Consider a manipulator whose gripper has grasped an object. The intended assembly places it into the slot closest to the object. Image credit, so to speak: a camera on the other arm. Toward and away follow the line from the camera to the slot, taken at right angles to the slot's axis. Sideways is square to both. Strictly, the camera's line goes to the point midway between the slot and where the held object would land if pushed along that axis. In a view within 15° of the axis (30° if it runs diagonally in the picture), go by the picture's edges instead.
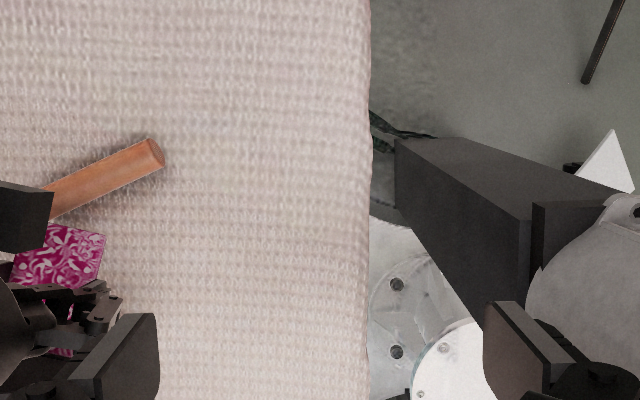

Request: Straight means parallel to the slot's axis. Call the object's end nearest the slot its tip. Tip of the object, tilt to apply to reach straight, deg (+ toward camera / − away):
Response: -20°

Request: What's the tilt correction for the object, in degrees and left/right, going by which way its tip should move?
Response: 6° right

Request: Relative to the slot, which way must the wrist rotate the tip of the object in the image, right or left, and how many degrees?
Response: Right, 6 degrees
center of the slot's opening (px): (33, 353)
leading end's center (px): (33, 351)
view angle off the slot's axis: 60 degrees
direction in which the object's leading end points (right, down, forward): [-0.19, 0.97, -0.16]
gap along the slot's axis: 2.0 mm
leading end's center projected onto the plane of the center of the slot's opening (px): (33, 353)
